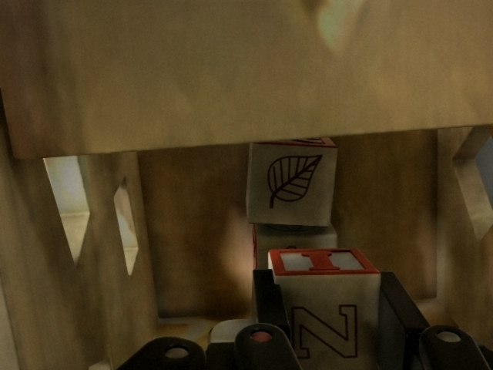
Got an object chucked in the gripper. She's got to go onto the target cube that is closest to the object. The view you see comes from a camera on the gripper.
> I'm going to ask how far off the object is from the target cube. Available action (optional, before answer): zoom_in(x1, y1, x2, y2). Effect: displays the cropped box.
zoom_in(190, 160, 400, 370)
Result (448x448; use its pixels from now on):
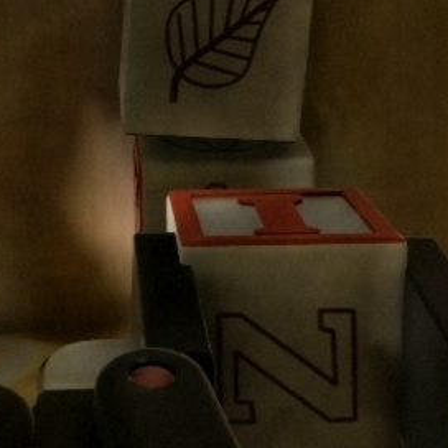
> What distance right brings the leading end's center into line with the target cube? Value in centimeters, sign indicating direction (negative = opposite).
-0.36
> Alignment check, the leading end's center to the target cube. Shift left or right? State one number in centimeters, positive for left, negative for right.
0.36
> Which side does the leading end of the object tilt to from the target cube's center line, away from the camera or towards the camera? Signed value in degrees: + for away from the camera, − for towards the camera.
7
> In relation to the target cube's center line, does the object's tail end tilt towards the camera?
Yes
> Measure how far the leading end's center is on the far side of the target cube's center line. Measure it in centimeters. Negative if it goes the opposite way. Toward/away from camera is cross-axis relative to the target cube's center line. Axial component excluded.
-0.20
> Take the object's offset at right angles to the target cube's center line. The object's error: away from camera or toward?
Toward the camera.
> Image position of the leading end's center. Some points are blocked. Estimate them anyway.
(262, 285)
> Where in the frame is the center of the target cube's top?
(228, 242)
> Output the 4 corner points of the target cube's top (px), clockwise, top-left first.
(137, 162), (317, 157), (315, 319), (141, 324)
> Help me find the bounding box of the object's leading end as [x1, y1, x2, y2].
[166, 185, 359, 383]
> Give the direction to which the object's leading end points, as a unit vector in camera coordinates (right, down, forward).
[-0.03, -0.13, 0.99]
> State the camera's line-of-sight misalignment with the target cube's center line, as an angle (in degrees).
24°
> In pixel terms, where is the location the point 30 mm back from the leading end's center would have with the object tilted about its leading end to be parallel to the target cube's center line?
(292, 384)
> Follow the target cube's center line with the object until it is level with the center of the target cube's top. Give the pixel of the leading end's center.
(245, 226)
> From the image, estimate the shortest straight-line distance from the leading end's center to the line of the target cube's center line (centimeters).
0.41 cm
